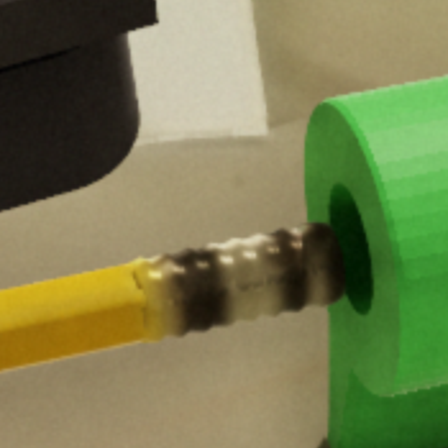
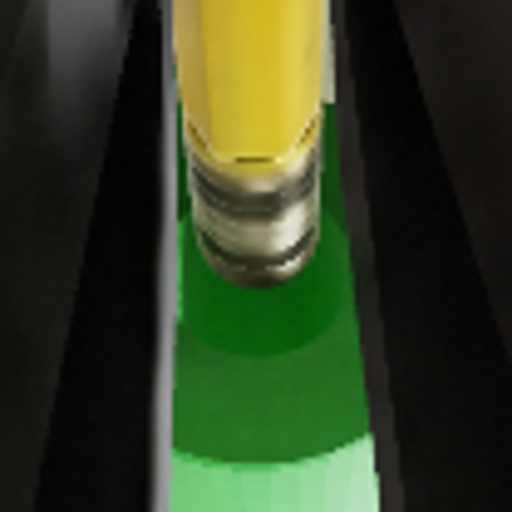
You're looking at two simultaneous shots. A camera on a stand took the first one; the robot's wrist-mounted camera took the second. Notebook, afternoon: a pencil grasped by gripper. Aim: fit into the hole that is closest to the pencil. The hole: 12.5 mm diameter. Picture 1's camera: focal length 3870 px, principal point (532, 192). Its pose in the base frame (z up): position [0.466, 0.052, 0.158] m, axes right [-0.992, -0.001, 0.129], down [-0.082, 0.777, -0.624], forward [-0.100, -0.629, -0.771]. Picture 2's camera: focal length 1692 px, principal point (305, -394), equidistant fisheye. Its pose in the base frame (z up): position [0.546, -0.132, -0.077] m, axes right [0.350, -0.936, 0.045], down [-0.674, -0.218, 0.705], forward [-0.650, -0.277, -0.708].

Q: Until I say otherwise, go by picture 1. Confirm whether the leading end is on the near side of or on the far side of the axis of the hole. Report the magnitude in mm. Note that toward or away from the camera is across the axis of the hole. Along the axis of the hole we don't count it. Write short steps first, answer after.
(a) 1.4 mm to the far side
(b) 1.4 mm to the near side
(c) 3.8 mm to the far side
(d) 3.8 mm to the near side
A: Picture 1: leading end at (333, 260), hole at (350, 249)
Picture 2: leading end at (257, 240), hole at (256, 269)
Let g be the gap along the axis, d the offset away from picture 1's camera, and s the offset downward in picture 1
s ≈ 0.8 mm
In picture 1 it looks 1.7 mm out along the axis: 0.97 g + 0.26 d = 1.7
In picture 2 it looks 2.0 mm out along the axis: 0.39 g + 0.75 d + 0.54 s = 2.0
Solving: g = 1.4 mm, d = 1.4 mm
Final answer: a
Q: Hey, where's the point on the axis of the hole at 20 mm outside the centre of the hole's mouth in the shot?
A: (140, 291)
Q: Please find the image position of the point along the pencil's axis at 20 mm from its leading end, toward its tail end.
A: (124, 305)
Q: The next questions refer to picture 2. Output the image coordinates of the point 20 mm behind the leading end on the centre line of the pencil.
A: (250, 95)
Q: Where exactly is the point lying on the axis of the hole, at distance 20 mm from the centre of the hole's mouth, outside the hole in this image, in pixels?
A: (252, 133)
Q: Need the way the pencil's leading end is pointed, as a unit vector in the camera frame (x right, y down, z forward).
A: [0.00, 0.71, 0.70]
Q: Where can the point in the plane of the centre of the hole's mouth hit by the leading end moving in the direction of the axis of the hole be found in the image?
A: (258, 248)
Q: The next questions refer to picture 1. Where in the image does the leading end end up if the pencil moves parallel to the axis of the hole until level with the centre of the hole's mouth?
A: (348, 257)
